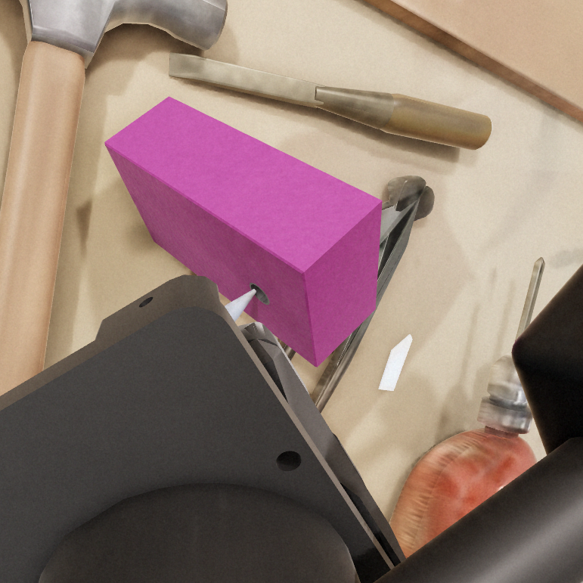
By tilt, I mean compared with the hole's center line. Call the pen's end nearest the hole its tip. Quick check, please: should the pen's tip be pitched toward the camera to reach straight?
Yes
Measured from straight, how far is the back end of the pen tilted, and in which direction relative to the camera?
7°, toward the camera
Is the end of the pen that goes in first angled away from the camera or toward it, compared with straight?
away
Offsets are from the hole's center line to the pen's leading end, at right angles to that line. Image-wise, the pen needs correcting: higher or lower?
Lower
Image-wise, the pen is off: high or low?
High
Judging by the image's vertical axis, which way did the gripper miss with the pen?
Up
